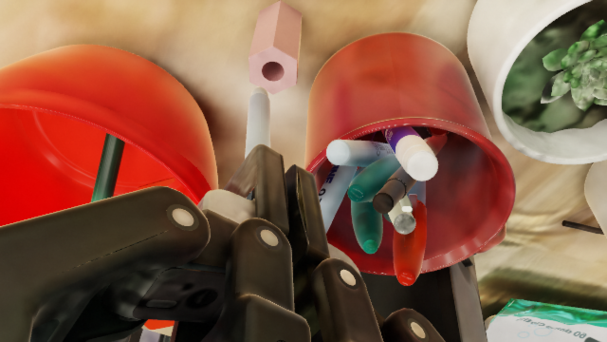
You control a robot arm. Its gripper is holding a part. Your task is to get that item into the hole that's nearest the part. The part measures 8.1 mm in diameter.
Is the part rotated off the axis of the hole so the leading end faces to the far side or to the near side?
Far side
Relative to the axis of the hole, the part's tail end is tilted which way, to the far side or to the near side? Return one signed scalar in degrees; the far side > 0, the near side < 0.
-7
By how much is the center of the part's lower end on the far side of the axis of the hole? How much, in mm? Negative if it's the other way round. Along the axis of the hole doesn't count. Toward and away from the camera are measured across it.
+2
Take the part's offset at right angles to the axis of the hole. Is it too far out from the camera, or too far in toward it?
Too far out from the camera, 2 mm.
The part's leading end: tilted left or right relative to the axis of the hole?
Left
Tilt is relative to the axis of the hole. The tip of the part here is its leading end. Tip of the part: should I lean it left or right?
Right.
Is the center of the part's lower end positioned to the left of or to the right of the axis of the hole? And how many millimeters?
Left, 4 mm
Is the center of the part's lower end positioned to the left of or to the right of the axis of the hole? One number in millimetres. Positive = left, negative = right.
+4
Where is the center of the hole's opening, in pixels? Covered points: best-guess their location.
[273, 71]
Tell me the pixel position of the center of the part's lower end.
[259, 86]
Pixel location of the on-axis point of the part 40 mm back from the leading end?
[258, 138]
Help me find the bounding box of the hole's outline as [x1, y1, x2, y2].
[261, 61, 284, 81]
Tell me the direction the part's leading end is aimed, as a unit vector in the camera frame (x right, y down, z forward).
[-0.06, -0.57, 0.82]
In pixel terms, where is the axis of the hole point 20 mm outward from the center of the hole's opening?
[268, 98]
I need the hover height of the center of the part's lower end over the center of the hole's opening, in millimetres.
9 mm
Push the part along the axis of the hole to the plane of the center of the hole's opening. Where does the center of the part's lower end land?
[262, 74]
